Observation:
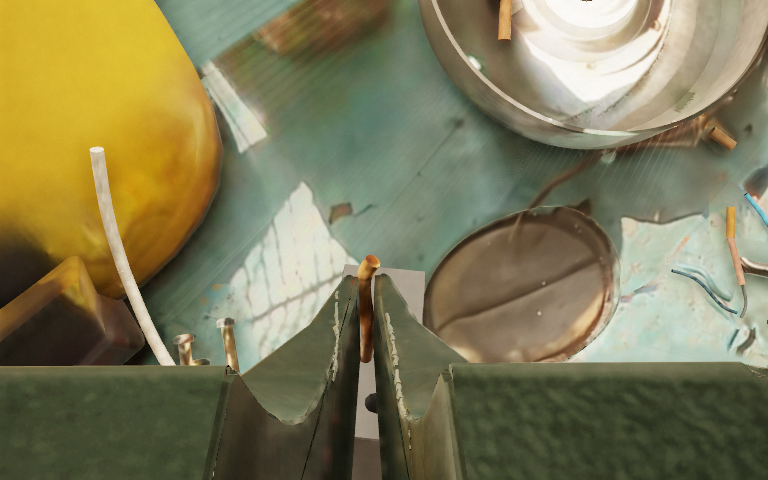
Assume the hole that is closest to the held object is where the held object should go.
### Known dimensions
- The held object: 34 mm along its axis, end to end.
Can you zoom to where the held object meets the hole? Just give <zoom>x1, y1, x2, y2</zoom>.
<zoom>250, 210, 510, 470</zoom>
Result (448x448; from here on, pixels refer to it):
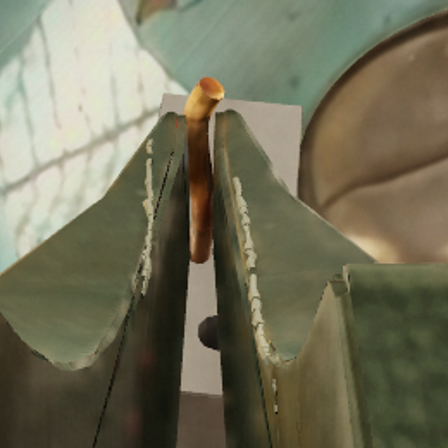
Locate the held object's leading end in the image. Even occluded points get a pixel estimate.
(198, 255)
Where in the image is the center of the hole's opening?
(220, 332)
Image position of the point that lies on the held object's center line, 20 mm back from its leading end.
(199, 159)
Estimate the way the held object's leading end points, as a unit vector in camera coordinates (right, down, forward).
[-0.02, 0.76, 0.64]
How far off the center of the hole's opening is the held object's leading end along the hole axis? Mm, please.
23.1 mm
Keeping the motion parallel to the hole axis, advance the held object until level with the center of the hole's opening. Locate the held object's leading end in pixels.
(195, 347)
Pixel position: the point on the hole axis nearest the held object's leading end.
(226, 240)
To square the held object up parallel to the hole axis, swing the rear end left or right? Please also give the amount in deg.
1.1° right
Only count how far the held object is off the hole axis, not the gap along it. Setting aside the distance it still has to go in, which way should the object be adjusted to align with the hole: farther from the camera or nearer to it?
Farther
